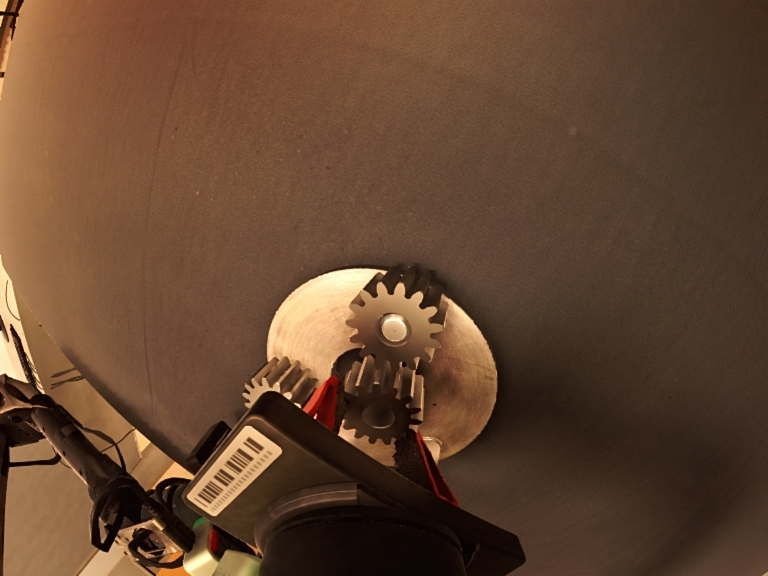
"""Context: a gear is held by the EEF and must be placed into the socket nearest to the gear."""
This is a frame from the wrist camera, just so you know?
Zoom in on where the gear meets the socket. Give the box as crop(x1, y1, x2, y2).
crop(290, 270, 490, 470)
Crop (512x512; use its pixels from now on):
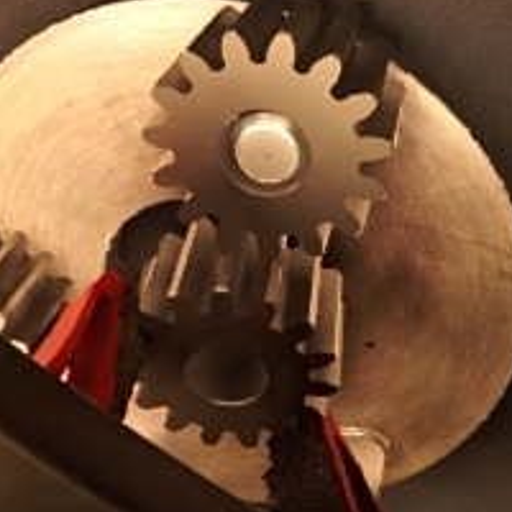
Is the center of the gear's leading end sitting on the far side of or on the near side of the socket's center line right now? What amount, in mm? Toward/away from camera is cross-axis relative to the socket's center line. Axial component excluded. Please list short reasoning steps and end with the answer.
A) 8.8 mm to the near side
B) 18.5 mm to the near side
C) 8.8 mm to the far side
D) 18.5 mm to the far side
Leading end at (243, 293), socket at (211, 298)
Gap along the axis ≈ 4.9 mm
Pushed straight in, it lands at (248, 280)
Its miss has a component of 31.4 px to the near side
Scale that way ≈ 3.55 px/mm
Offset = 31.4 / 3.55 = 8.8 mm
Answer: A
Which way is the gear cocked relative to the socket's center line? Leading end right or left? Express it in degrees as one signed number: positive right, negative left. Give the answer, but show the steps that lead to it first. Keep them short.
Leading end at (243, 293)
20 mm back along its center line: (229, 357)
If it were straight, that would be at (217, 352)
The difference has a component of 13.1 px right
At about 5.23 px/mm, that's 13.1 / 5.23 = 2.5 mm
Its tail end leans asin(2.5 / 20) = 7° that way, so its leading end points left
Answer: -7
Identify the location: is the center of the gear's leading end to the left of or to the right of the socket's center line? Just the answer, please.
Right
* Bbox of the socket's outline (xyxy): [105, 199, 325, 383]
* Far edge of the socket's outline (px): (179, 371)
